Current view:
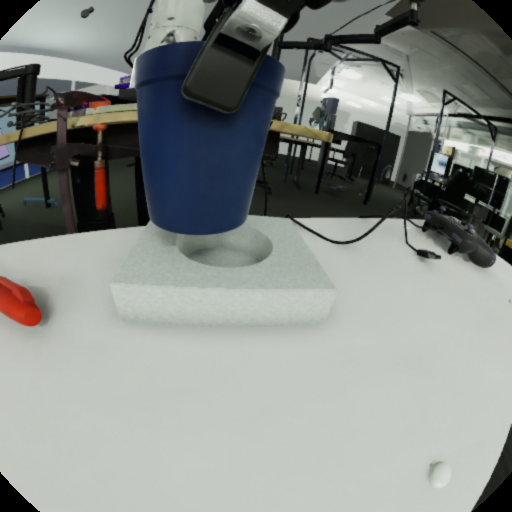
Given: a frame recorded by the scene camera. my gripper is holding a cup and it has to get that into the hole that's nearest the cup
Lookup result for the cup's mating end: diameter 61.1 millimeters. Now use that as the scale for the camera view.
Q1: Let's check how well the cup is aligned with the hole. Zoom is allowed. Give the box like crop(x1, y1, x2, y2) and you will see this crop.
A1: crop(60, 50, 330, 320)
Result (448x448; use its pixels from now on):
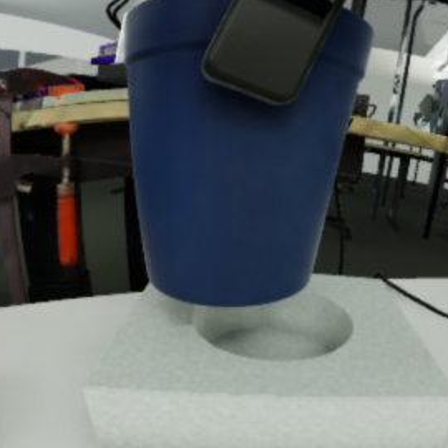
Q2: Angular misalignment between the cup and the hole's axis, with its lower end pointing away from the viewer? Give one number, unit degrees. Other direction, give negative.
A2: 0
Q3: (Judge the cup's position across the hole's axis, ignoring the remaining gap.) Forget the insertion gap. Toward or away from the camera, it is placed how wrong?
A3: Too much toward the camera
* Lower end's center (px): (229, 275)
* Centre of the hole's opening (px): (273, 316)
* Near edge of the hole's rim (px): (276, 361)
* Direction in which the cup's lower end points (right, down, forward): [-0.12, 0.86, 0.50]
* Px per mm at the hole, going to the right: 2.6
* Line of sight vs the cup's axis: 69 deg
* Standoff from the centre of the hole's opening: 18 mm
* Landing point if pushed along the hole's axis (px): (228, 320)
